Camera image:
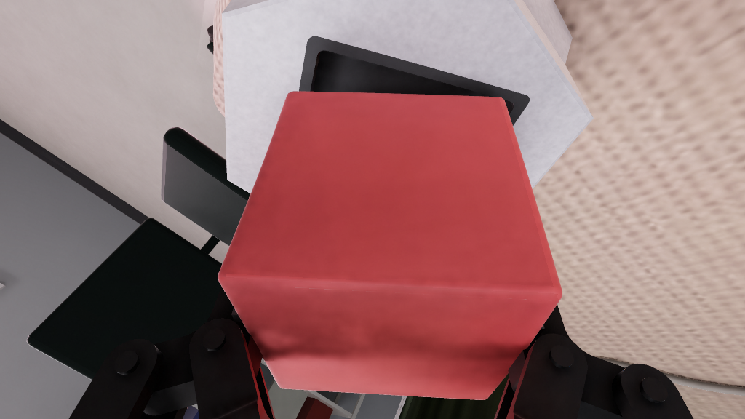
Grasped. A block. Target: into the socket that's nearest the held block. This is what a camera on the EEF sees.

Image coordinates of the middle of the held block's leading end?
(390,172)

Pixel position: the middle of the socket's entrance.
(390,153)

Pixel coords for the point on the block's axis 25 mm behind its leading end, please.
(388,221)

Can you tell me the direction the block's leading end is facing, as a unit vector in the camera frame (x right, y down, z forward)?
[0.05, -0.75, 0.66]

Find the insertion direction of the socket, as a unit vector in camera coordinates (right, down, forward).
[0.05, -0.76, 0.65]

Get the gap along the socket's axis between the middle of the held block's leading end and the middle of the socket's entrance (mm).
18 mm

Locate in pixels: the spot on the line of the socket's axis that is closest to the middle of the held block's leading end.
(389,183)

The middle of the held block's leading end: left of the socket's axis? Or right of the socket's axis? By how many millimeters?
0 mm

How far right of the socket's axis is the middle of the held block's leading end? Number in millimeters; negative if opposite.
0

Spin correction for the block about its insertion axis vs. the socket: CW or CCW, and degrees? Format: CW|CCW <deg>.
CW 15

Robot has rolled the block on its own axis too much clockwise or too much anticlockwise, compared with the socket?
anticlockwise

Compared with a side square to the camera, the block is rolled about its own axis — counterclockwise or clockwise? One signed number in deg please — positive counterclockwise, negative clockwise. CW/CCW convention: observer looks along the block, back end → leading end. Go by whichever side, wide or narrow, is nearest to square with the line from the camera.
-1

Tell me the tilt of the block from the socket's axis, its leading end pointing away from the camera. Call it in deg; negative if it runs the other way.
1

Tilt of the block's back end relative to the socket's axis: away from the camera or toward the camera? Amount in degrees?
toward, 1°

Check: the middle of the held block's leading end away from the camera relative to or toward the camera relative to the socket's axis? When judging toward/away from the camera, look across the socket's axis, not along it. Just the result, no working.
toward
